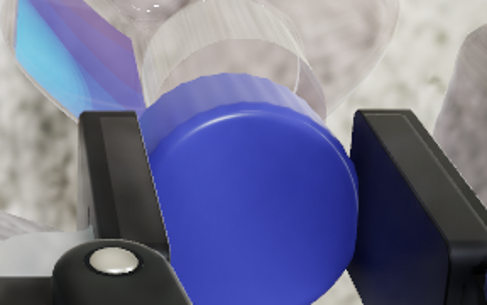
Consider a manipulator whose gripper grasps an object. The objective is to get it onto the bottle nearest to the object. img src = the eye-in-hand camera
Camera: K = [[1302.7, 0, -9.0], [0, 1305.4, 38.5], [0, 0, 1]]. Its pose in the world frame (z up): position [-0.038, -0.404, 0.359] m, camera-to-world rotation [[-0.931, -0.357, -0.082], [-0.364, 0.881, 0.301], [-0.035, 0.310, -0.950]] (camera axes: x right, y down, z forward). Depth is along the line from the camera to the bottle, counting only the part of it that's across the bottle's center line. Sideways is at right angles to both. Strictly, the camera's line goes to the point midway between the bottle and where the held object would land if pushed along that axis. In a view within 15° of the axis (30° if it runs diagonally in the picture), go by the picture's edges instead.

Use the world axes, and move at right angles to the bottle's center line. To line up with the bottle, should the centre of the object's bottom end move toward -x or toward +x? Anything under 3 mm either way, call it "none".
none

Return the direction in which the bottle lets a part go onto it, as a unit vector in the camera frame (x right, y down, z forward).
[0.03, -0.31, 0.95]

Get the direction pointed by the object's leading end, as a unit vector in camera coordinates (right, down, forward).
[0.01, -0.19, 0.98]

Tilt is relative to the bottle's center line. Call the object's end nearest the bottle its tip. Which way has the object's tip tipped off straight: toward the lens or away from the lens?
Away from the lens, by 6°.

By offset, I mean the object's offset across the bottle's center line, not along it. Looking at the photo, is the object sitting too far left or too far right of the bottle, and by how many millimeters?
Too far left, 4.5 mm

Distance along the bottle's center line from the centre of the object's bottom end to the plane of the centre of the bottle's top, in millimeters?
11.9 mm

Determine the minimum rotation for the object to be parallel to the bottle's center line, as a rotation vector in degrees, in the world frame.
[-7, -1, 0]

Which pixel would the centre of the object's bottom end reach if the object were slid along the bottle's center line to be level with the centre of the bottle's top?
(216, 147)

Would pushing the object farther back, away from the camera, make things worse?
Yes

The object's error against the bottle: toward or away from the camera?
Away

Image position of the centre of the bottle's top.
(238, 120)

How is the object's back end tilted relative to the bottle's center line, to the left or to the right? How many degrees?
4° right

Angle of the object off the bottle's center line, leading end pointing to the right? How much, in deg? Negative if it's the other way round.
-4

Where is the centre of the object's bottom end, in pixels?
(227, 180)

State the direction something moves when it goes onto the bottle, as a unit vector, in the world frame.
[0.00, 0.00, -1.00]
